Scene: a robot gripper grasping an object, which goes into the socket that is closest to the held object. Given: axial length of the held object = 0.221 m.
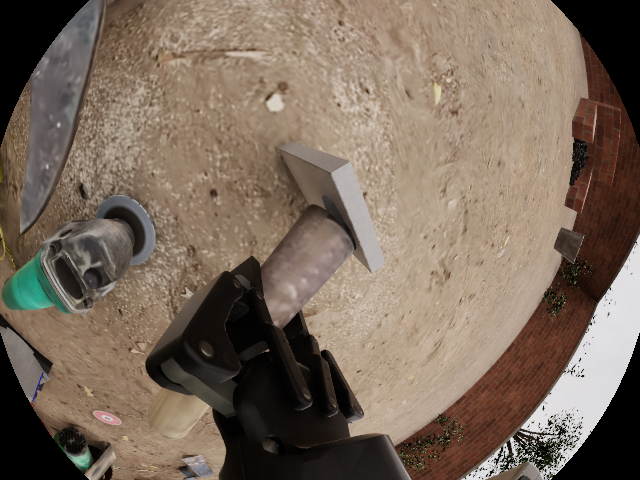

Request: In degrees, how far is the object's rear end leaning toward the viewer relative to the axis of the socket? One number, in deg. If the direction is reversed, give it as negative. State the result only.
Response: 13

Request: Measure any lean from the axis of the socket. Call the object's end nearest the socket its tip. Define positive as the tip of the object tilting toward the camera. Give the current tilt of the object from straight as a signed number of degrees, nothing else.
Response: -13

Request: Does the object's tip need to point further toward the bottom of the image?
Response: Yes

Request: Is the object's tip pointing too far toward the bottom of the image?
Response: No

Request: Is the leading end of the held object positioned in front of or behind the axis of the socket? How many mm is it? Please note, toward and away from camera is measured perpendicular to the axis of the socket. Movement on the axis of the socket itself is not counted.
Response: Unclear from this view: somewhere between 16.0 mm in front and 1.0 mm behind. A closer look or another angle would help.

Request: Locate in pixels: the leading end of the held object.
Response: (330, 229)

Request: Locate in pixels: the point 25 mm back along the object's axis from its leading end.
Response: (311, 252)

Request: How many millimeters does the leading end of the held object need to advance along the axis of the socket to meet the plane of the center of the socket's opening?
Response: 9.4 mm

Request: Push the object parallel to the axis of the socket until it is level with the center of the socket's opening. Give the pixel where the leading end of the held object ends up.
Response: (340, 223)

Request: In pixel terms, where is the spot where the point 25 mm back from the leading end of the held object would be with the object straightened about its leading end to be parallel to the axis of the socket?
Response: (305, 246)
